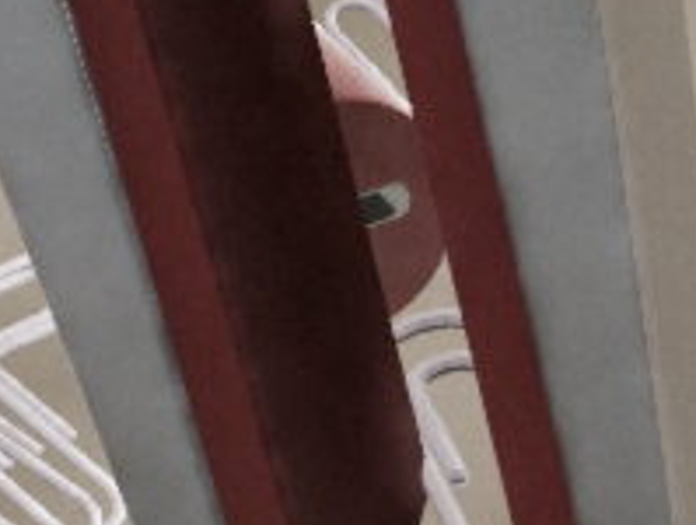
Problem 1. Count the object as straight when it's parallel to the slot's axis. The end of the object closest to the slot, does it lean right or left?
It leans right.

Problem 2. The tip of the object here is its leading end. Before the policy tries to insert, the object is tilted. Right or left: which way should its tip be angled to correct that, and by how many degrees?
Left, 7 degrees

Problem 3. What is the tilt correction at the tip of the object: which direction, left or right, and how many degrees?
Left, 7°

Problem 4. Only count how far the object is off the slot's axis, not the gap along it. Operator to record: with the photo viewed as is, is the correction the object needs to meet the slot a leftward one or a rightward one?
Rightward

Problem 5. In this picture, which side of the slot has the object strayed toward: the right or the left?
It has strayed toward the left.

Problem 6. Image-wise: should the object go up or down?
Down
